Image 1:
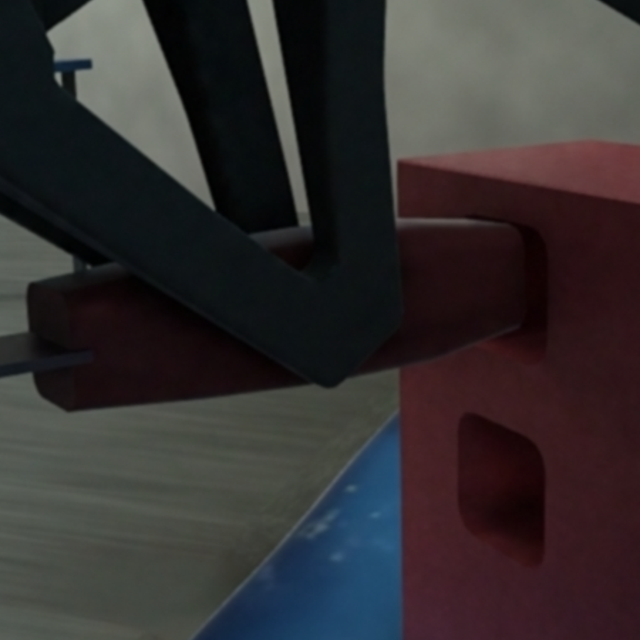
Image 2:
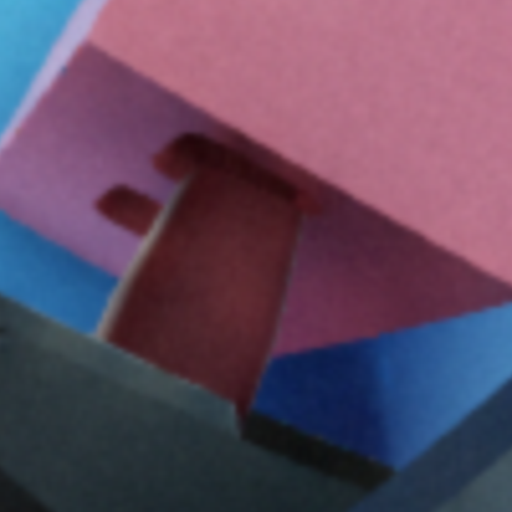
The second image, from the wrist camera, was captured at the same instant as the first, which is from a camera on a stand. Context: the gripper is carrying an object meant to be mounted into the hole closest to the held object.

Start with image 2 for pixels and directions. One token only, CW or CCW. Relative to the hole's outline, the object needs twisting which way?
CW
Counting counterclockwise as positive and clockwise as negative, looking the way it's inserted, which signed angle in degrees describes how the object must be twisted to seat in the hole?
-4°
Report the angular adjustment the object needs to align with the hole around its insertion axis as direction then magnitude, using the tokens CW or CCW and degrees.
CW 4
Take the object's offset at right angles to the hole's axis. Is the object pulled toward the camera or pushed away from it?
pulled
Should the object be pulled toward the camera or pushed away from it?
pushed
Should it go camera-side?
No.
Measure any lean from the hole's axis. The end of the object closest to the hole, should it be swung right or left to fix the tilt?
It should be swung right.
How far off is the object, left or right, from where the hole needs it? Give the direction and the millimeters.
1.7 mm right
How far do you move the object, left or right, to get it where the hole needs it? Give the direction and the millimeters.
1.7 mm left
